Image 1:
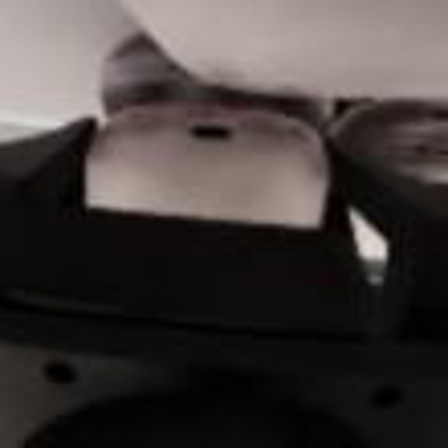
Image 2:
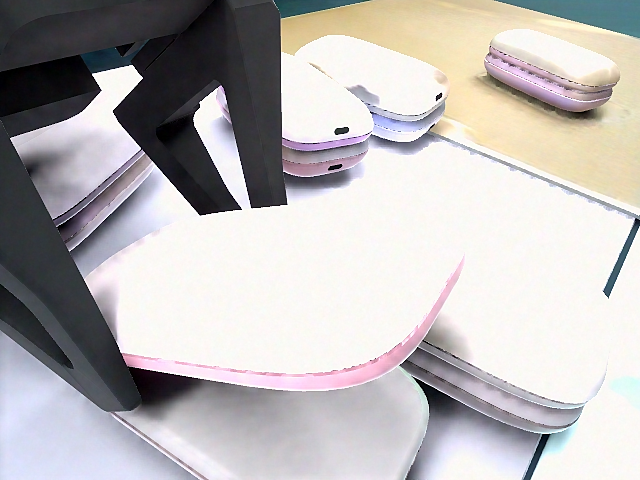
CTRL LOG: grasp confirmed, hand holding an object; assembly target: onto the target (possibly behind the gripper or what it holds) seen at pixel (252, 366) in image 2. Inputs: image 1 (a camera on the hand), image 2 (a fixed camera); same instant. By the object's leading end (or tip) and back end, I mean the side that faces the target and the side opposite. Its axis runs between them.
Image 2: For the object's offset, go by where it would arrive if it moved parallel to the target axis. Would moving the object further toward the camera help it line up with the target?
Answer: No
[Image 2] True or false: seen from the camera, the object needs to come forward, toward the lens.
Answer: False
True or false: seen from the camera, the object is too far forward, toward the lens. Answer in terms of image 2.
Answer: True
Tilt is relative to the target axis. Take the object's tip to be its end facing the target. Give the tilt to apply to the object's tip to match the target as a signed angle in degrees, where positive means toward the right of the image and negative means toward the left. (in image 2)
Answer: -24°
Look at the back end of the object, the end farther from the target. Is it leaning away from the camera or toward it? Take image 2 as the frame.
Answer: Away
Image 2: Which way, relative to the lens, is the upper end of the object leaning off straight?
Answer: Away from the lens
